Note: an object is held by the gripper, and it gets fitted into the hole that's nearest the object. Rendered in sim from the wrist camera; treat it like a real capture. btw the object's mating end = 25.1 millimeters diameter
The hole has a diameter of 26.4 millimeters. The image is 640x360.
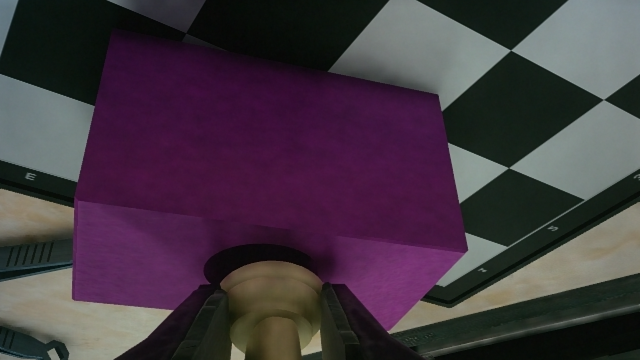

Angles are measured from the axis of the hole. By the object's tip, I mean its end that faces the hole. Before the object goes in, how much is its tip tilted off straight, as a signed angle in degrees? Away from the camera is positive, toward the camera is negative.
+12°
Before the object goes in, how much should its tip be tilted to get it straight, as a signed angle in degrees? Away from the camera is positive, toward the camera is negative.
-12°
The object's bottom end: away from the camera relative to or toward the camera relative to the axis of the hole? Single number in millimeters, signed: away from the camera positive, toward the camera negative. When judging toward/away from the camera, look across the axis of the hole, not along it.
+2
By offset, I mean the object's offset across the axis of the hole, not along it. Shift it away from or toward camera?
Toward
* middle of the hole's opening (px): (261, 272)
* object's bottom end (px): (271, 295)
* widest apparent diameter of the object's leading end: 110 px
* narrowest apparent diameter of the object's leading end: 69 px
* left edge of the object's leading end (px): (216, 295)
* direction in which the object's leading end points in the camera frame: [-0.05, -0.66, 0.75]
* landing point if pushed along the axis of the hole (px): (271, 276)
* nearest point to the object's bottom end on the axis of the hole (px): (260, 292)
